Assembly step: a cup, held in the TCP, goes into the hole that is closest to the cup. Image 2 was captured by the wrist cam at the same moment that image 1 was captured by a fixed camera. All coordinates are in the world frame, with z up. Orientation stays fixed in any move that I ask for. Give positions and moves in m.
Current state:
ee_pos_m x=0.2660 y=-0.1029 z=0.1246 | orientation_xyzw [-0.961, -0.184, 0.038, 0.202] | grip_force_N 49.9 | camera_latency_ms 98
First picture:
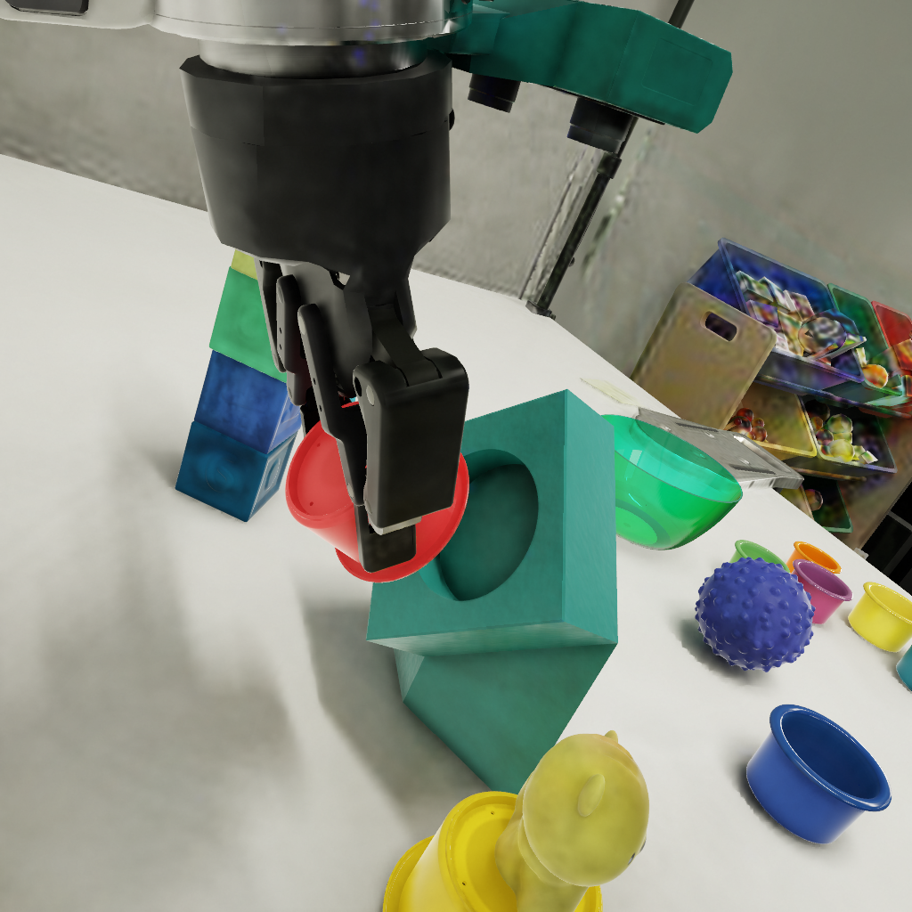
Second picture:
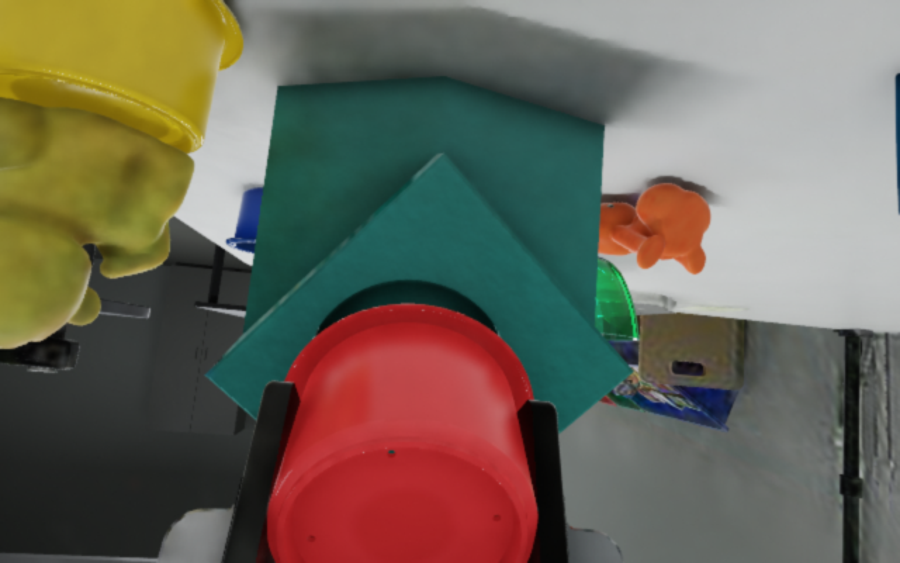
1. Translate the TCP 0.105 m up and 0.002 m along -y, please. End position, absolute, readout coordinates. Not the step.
x=0.2660 y=-0.1049 z=0.2296
